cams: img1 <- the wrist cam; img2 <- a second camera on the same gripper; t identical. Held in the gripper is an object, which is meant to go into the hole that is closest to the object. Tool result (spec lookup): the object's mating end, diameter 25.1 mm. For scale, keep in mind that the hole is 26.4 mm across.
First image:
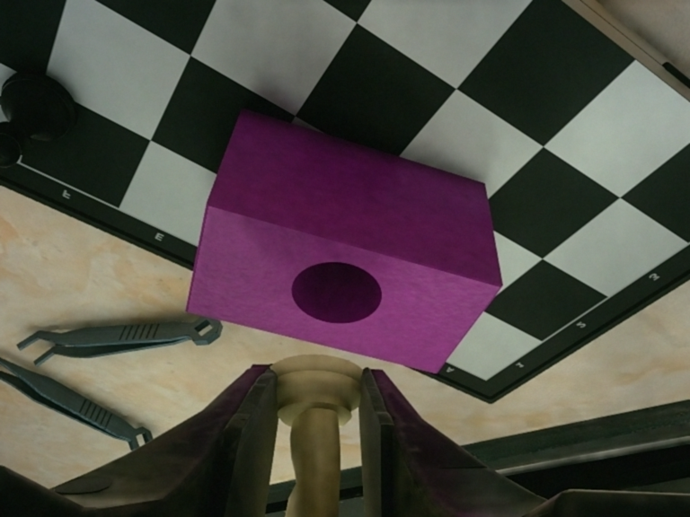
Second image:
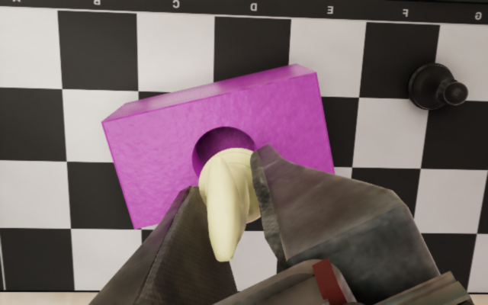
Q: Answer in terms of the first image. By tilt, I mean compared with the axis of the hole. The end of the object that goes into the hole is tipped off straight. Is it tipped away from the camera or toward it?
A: toward

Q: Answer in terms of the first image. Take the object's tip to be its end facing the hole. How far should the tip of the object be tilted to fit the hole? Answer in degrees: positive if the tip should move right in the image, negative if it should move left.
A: +4°

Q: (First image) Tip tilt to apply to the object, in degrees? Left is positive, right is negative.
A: -4°

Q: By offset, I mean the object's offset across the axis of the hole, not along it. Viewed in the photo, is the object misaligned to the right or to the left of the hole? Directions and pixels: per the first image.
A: Left

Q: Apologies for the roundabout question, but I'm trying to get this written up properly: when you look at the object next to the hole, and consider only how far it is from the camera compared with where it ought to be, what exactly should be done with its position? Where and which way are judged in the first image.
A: Move it farther from the camera

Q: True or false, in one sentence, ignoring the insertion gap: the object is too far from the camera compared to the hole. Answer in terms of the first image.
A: False, it is not too far from the camera.

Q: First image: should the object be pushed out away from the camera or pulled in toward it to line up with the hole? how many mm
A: pushed out away from the camera, 2 mm
